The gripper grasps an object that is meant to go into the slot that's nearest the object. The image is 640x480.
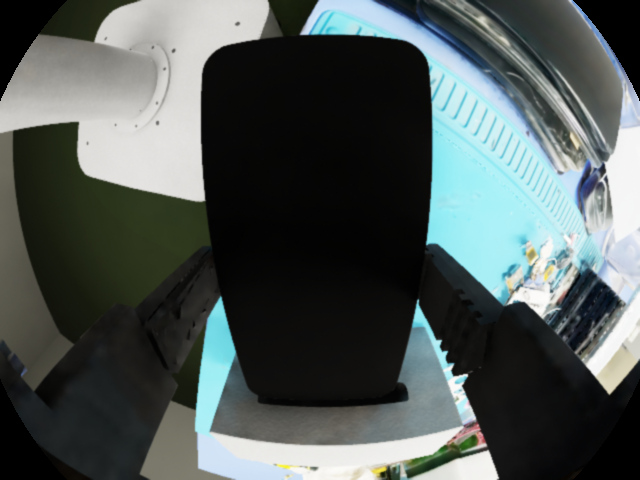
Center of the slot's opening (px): (333, 396)
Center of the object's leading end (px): (321, 395)
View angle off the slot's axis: 28.3°
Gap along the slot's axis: 0.002 m
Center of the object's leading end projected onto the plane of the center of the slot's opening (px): (321, 397)
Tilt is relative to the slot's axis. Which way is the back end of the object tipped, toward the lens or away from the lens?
Away from the lens
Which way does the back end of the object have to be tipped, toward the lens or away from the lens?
Toward the lens
